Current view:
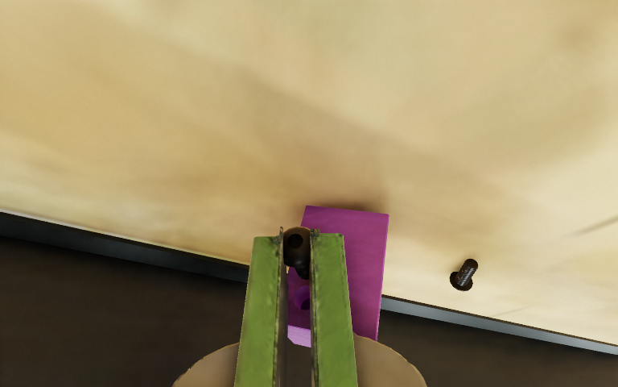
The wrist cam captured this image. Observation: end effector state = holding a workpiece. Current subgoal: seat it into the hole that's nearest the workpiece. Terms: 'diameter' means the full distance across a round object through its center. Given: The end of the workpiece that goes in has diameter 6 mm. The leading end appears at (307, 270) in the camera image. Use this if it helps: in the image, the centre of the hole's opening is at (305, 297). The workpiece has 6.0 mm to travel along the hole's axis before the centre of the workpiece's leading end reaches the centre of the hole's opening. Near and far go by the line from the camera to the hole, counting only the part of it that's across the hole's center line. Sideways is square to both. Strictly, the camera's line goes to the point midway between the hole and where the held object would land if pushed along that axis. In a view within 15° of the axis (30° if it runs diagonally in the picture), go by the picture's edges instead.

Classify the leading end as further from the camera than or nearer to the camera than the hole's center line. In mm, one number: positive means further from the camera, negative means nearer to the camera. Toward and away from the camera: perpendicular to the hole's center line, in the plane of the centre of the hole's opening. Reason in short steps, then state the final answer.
Leading end at (307, 270), hole at (305, 297)
Gap along the axis ≈ 6.0 mm
Pushed straight in, it lands at (310, 278)
Its miss has a component of 14.7 px further from the camera
Scale that way ≈ 3.23 px/mm
Offset = 14.7 / 3.23 = 4.6 mm
Answer: 4.6

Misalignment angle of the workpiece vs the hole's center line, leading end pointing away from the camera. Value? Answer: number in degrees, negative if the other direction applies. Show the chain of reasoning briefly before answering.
Leading end at (307, 270)
10 mm back along its center line: (301, 256)
If it were straight, that would be at (301, 256)
The difference has a component of 0.5 px nearer to the camera
At about 3.46 px/mm, that's 0.5 / 3.46 = 0.1 mm
Its back end leans asin(0.1 / 10) = 1° that way, so its leading end points further from the camera
Answer: 1
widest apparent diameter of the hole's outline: 25 px
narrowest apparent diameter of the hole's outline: 23 px
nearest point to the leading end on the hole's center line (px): (301, 290)
